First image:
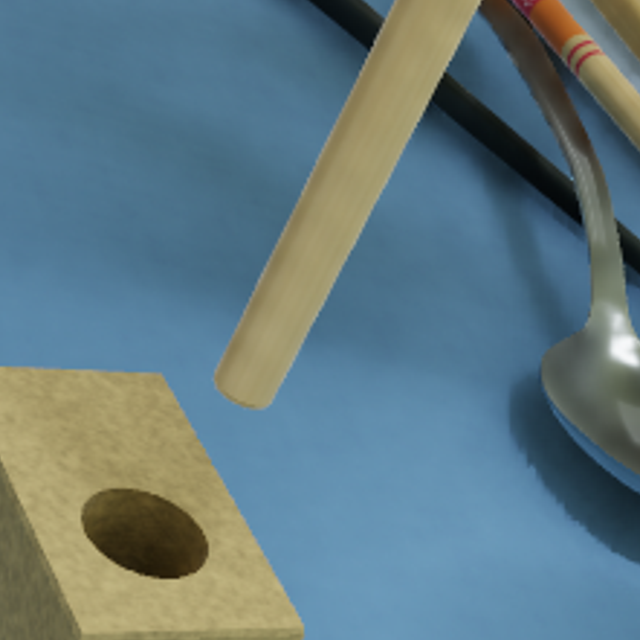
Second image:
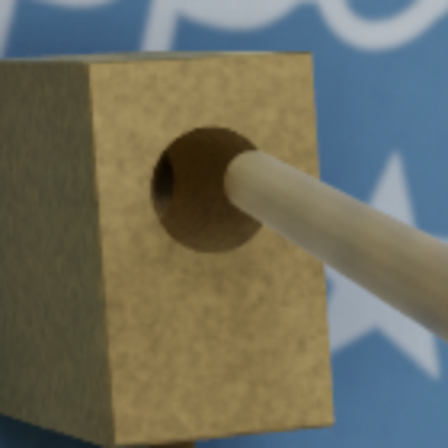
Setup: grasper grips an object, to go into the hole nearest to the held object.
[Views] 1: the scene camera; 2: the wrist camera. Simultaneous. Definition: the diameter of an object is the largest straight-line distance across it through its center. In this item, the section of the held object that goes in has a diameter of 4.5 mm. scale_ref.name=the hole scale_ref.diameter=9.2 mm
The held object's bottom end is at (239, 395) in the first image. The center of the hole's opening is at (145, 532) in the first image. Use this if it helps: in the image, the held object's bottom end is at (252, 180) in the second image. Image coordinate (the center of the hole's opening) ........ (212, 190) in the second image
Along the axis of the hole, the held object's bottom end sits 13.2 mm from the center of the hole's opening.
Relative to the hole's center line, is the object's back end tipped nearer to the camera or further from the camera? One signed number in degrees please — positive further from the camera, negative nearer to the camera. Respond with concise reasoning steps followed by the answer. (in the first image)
Leading end at (239, 395)
10 mm back along its center line: (304, 265)
If it were straight, that would be at (294, 271)
The difference has a component of 11.0 px further from the camera
At about 7.59 px/mm, that's 11.0 / 7.59 = 1.4 mm
Its back end leans asin(1.4 / 10) = 8° that way, so its leading end points nearer to the camera
Final answer: 8
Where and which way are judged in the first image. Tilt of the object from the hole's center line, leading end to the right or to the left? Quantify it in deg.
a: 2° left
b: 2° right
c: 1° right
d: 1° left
a
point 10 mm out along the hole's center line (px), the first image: (194, 420)
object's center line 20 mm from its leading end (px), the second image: (322, 220)
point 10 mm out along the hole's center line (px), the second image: (259, 195)
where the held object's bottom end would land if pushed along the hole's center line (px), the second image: (189, 174)
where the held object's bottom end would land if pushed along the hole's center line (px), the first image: (172, 544)
